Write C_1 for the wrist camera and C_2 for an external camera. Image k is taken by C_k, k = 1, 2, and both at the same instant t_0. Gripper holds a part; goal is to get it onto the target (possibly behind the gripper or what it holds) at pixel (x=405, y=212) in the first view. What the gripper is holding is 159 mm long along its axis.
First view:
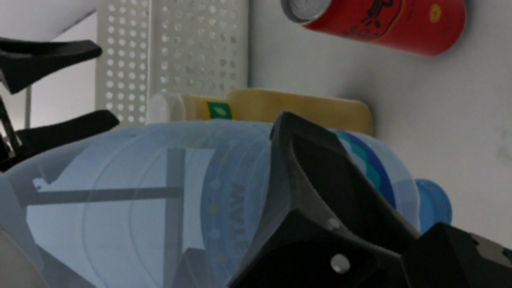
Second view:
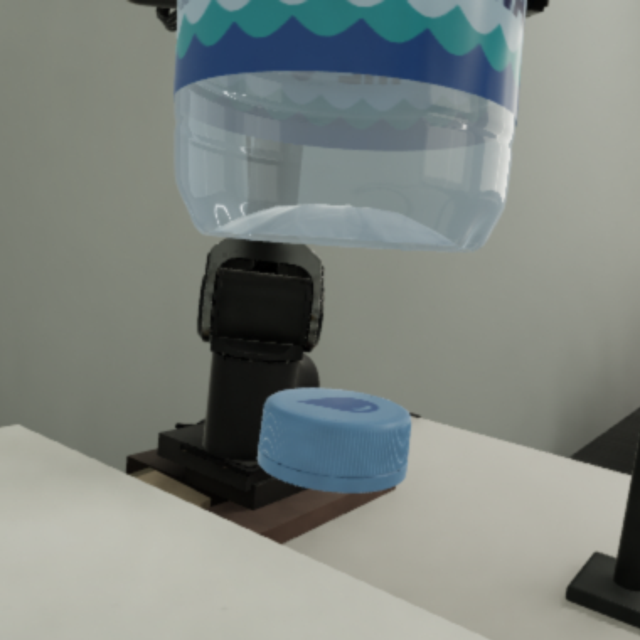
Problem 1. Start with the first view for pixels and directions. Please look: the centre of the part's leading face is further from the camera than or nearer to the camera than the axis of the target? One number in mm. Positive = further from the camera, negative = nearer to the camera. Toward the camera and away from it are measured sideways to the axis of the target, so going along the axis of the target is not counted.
-2.8
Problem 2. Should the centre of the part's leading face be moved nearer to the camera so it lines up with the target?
no
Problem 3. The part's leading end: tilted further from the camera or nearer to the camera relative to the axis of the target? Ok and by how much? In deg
further, 3°
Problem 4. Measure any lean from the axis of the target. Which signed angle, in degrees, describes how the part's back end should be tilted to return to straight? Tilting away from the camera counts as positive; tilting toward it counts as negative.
+3°
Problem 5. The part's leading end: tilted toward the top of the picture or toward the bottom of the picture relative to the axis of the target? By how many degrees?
0°
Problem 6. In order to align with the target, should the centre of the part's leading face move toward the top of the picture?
no
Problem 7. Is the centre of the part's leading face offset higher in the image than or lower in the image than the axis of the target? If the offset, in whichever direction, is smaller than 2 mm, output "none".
higher
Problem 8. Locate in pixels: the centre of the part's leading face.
[362, 208]
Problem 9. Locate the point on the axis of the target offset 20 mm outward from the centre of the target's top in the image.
[378, 214]
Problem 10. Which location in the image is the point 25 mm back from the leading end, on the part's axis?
[322, 211]
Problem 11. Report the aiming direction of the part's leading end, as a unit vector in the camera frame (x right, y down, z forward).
[0.77, 0.04, 0.64]
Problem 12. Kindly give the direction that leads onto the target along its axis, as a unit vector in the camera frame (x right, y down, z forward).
[0.80, 0.03, 0.60]
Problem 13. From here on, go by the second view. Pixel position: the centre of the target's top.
[339, 403]
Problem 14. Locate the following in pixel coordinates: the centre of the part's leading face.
[338, 243]
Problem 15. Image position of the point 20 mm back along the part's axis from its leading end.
[344, 140]
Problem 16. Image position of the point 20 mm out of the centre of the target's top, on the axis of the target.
[350, 308]
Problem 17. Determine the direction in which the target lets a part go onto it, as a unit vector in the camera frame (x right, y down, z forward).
[-0.12, 0.98, 0.14]
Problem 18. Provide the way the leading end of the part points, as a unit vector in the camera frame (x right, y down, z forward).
[-0.07, 0.99, 0.11]
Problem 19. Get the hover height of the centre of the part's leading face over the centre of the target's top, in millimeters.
32.8 mm
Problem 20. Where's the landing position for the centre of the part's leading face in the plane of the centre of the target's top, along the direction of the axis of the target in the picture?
[320, 403]
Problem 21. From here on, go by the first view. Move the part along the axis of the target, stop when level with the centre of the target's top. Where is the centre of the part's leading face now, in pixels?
[409, 205]
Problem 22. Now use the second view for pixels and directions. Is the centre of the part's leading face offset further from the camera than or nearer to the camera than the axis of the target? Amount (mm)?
nearer, 1.8 mm
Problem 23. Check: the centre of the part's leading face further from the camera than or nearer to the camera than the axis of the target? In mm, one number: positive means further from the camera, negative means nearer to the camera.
-1.8
